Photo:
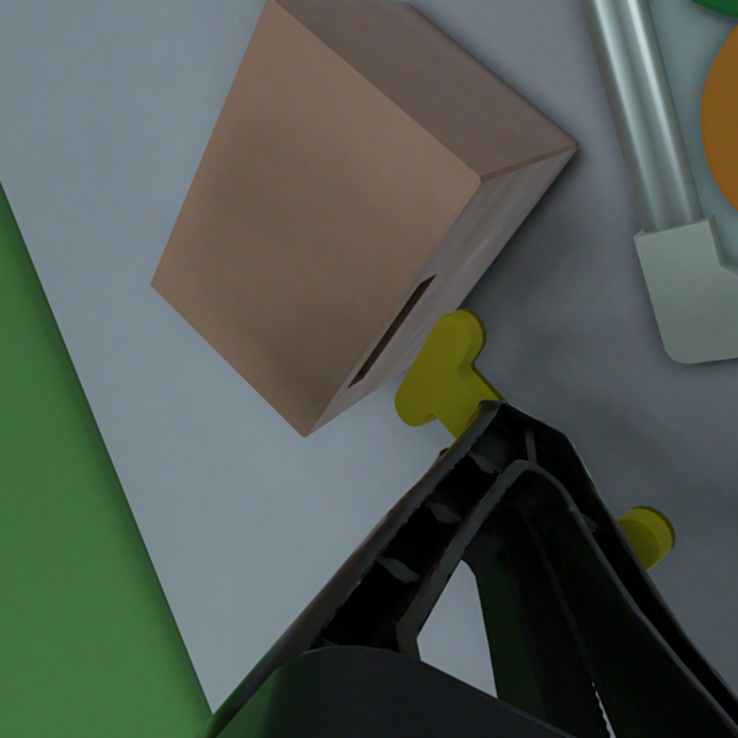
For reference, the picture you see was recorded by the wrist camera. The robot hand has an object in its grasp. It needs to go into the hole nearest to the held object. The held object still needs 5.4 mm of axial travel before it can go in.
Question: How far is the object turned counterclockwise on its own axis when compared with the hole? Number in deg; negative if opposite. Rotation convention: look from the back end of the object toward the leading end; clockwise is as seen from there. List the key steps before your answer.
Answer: Across its leading end, its midline runs from [395, 395] to [451, 305]
Matched to the hole, that would run from [390, 397] to [456, 303]
So it's rolled about 7° counterclockwise
So: 7
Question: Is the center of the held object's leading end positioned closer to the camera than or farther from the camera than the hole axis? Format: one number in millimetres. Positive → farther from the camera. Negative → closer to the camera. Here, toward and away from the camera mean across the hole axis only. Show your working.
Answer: Leading end at [421, 353], hole at [389, 334]
Gap along the axis ≈ 5.4 mm
Pushed straight in, it lands at [396, 329]
Its miss has a component of 2.1 px farther from the camera
Scale that way ≈ 1.3 px/mm
Offset = 2.1 / 1.3 = 1.6 mm
So: 1.6
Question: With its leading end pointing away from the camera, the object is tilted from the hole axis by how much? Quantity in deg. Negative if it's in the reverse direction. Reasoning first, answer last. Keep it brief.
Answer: If it were straight, the object would be seen about 81° from end-on
It's seen about 71° from end-on
Its back end leans 81 - 71 = 10° closer to the camera, so its leading end points farther from the camera
So: 10
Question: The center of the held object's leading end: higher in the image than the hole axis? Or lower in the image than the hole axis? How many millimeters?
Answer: higher, 1.3 mm
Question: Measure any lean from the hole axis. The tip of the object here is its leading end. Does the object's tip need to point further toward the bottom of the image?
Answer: Yes
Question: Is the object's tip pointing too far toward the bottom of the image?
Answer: No
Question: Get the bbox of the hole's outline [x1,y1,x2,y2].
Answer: [345, 273, 437, 390]
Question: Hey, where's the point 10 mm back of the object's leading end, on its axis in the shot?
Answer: [463, 400]
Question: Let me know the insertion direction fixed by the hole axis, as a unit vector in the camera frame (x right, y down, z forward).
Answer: [-0.71, -0.68, 0.19]
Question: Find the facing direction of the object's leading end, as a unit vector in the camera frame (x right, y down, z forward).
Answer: [-0.60, -0.71, 0.36]
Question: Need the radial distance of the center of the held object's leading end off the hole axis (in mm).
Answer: 2.1 mm
